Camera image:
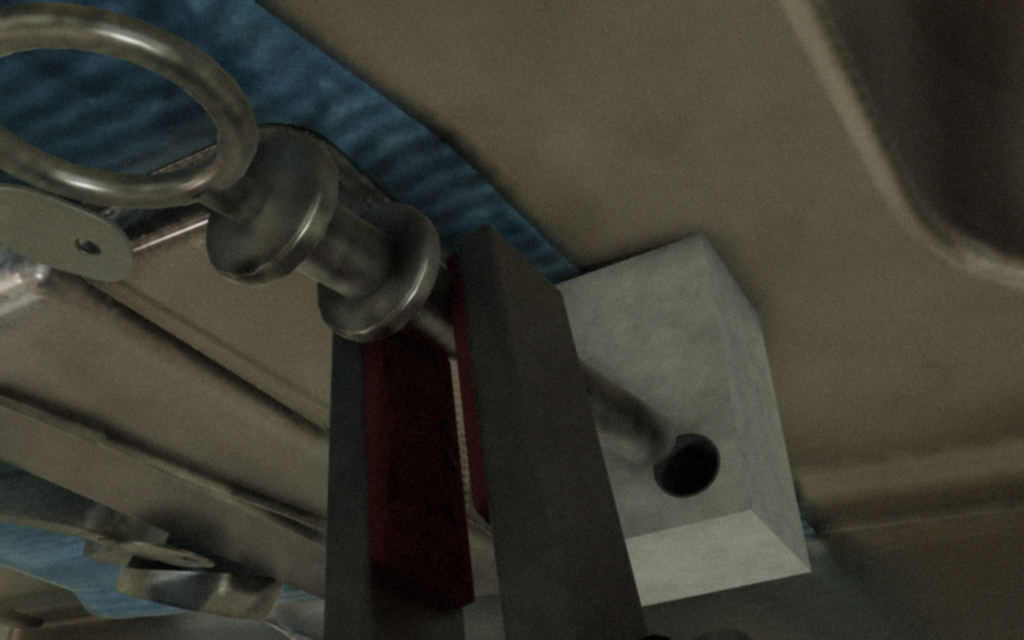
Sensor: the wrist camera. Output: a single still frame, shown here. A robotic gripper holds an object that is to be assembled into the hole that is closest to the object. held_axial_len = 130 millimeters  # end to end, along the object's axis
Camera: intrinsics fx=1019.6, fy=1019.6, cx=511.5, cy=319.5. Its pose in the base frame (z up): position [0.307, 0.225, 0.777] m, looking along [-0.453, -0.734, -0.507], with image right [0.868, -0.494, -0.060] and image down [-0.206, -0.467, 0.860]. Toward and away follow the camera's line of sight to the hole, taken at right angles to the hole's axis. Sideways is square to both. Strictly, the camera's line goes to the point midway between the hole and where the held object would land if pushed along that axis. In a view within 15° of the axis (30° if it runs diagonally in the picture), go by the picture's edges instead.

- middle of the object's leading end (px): (654, 441)
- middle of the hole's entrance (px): (686, 465)
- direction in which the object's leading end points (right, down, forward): [0.56, 0.36, 0.75]
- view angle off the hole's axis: 30.3°
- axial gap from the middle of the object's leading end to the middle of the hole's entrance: 4.9 mm
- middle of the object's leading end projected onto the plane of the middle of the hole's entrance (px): (664, 451)
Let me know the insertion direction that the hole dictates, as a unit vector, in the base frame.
[0.00, -1.00, 0.00]
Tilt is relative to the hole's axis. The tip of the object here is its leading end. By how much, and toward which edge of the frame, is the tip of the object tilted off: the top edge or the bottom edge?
7.2° toward the top edge
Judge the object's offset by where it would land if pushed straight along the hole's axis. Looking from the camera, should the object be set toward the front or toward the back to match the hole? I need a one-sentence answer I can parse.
It should be set toward the front.
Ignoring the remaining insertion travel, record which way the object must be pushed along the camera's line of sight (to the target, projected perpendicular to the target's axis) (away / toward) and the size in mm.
Toward, 5.1 mm
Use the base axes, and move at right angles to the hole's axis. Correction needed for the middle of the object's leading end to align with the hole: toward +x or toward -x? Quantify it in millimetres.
4.1 mm +x
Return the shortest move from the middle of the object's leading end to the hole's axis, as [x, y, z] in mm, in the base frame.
[4.1, 0.0, 3.3]
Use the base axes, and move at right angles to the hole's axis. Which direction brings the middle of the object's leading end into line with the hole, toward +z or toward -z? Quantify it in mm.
3.3 mm +z
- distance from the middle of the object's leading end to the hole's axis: 5.2 mm
